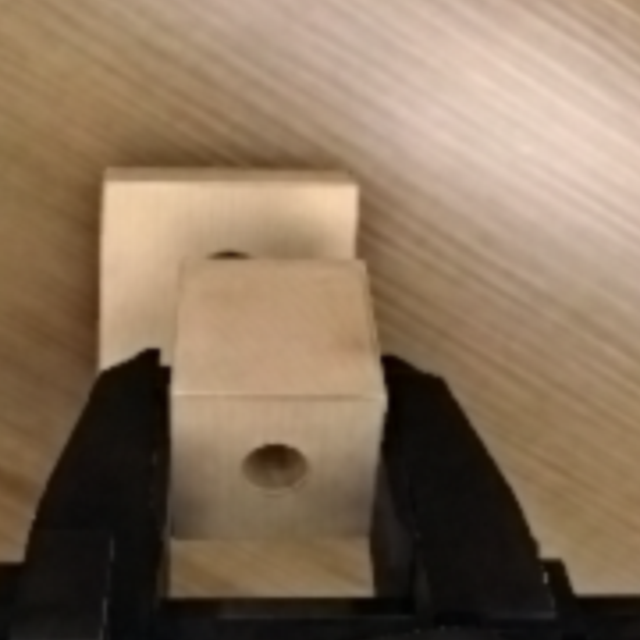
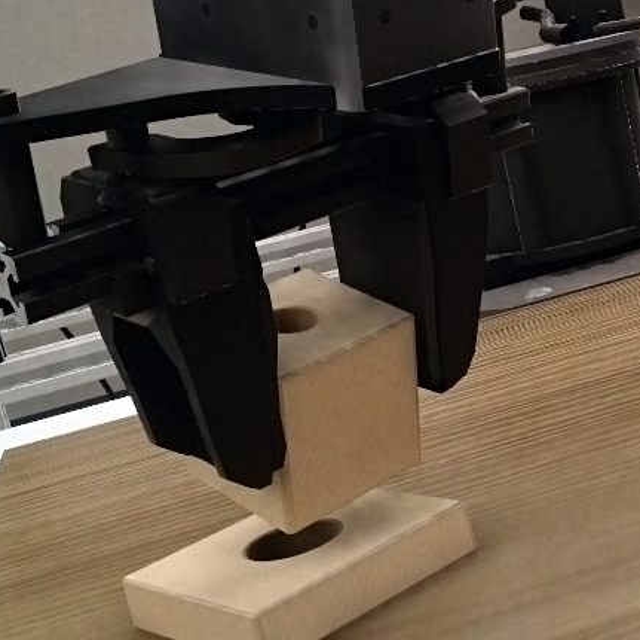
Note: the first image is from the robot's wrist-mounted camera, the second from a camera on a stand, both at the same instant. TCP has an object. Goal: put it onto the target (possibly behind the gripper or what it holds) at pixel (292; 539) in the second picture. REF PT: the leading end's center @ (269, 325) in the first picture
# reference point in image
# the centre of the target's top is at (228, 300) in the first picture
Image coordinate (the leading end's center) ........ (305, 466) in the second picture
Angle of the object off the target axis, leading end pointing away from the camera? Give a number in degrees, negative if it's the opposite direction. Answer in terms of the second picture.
17
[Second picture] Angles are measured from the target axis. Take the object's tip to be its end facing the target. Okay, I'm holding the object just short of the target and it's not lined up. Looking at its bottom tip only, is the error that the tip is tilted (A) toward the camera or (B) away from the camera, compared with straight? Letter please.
B
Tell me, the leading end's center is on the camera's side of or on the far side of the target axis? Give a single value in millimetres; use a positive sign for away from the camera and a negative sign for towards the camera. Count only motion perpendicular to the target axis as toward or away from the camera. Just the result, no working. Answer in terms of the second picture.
3.5
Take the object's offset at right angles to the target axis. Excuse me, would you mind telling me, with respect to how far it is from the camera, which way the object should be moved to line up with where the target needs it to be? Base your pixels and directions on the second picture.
Nearer the camera
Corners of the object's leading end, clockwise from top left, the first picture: (178, 256), (365, 257), (354, 390), (179, 389)
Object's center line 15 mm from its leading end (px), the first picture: (272, 394)
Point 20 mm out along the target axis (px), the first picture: (233, 350)
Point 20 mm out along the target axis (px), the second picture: (264, 432)
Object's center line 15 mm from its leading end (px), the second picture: (298, 393)
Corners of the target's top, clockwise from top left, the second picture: (117, 578), (324, 479), (467, 499), (252, 616)
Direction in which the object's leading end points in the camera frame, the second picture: [0.00, 0.90, 0.43]
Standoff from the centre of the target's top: 11.2 mm
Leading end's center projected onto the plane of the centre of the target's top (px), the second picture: (321, 524)
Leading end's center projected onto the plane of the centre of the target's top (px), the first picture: (264, 299)
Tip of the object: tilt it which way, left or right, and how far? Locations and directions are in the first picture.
5° to the left
